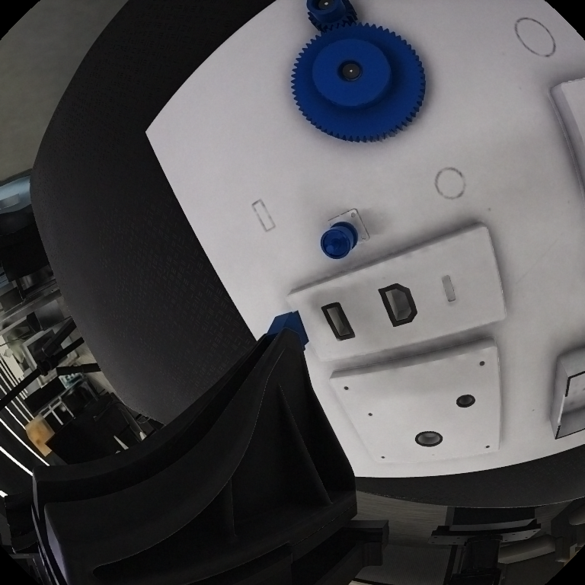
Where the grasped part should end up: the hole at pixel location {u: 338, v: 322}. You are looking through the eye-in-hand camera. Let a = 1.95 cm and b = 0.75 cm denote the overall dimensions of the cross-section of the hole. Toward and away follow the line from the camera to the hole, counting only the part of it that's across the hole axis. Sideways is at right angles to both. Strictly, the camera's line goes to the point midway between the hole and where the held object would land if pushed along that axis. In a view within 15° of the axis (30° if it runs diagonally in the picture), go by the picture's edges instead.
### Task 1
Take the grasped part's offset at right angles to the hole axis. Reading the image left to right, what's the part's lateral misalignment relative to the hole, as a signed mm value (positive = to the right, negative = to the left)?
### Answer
-17 mm
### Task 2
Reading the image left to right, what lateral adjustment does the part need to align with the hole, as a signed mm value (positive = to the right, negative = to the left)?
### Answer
+17 mm
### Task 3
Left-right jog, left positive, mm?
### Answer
-17 mm
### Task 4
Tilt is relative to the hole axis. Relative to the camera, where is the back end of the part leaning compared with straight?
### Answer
Toward the camera
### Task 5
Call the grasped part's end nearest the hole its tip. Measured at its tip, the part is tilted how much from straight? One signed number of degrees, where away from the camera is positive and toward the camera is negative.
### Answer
+14°
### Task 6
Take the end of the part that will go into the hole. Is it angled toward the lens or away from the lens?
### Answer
Away from the lens
